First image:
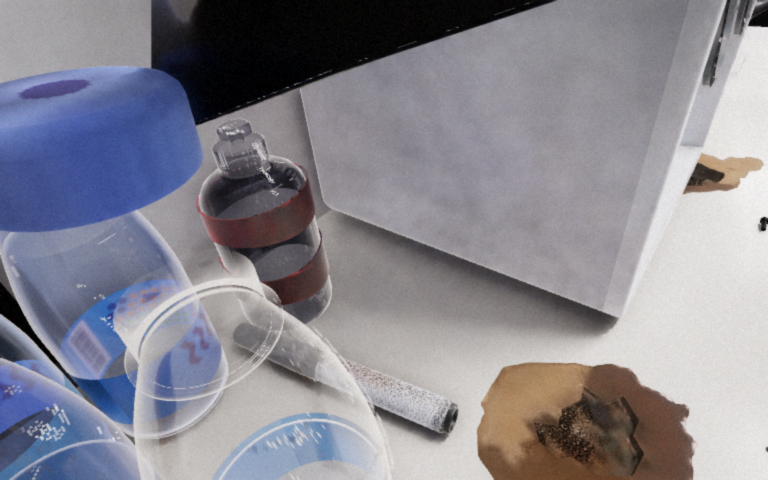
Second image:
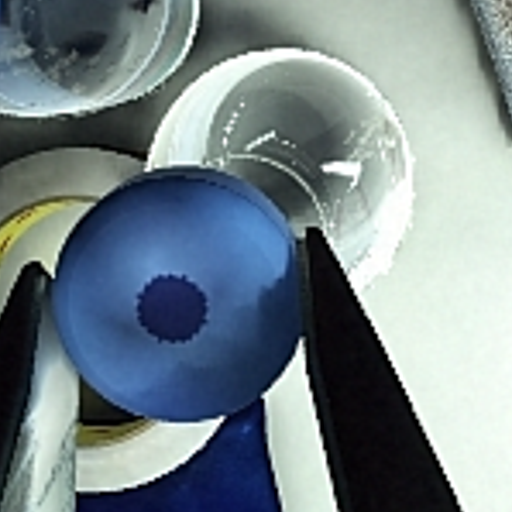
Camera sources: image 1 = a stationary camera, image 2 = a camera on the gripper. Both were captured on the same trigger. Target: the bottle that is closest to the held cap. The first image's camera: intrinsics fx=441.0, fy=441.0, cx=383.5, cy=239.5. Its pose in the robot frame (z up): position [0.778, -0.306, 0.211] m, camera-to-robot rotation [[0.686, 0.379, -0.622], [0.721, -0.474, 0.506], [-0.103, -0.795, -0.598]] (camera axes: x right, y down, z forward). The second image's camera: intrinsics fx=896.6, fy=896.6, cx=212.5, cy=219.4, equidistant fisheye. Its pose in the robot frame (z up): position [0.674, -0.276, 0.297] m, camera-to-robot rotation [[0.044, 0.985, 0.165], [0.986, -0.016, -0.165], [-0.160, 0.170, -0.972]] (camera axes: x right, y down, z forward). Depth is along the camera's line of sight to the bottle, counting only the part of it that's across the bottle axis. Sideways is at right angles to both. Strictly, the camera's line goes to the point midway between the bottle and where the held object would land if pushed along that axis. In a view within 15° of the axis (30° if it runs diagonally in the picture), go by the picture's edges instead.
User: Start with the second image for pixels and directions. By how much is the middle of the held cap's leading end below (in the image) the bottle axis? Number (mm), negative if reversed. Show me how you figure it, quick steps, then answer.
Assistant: Leading end at (187, 282), bottle at (250, 228)
Gap along the axis ≈ 38.5 mm
Pushed straight on, it lands at (228, 229)
Its miss has a component of 2.4 px down in the image
Scale that way ≈ 5.63 px/mm
Offset = 2.4 / 5.63 = 0.4 mm
Answer: +0.4
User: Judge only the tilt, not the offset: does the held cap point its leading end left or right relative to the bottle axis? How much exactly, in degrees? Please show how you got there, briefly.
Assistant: Leading end at (187, 282)
10 mm back along its center line: (176, 304)
If it were straight, that would be at (171, 301)
The difference has a component of 5.1 px right
At about 7.98 px/mm, that's 5.1 / 7.98 = 0.6 mm
Its back end leans asin(0.6 / 10) = 3° that way, so its leading end points left
Answer: 3° left
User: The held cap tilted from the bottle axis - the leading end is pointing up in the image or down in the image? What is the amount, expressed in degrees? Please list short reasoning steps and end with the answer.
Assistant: Leading end at (187, 282)
10 mm back along its center line: (176, 304)
If it were straight, that would be at (171, 301)
The difference has a component of 2.7 px down in the image
At about 7.85 px/mm, that's 2.7 / 7.85 = 0.3 mm
Its back end leans asin(0.3 / 10) = 2° that way, so its leading end points up in the image
Answer: 2° up
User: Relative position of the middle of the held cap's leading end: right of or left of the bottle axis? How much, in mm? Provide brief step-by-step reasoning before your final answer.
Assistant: Leading end at (187, 282), bottle at (250, 228)
Gap along the axis ≈ 38.5 mm
Pushed straight on, it lands at (228, 229)
Its miss has a component of 21.8 px left
Scale that way ≈ 5.68 px/mm
Offset = 21.8 / 5.68 = 3.8 mm
Answer: 3.8 mm left
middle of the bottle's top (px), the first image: (205, 328)
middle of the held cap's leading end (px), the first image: (97, 175)
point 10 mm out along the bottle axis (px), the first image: (188, 294)
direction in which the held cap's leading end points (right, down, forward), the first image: [0.03, 0.81, 0.59]
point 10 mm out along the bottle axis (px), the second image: (242, 239)
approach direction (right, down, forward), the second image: [0.16, -0.17, 0.97]
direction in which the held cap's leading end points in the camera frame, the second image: [0.10, -0.20, 0.97]
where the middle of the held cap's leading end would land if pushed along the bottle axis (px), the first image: (189, 340)
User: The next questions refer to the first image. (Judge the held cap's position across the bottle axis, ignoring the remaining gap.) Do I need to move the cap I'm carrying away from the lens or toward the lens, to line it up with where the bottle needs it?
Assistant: I need to move it away from the lens.
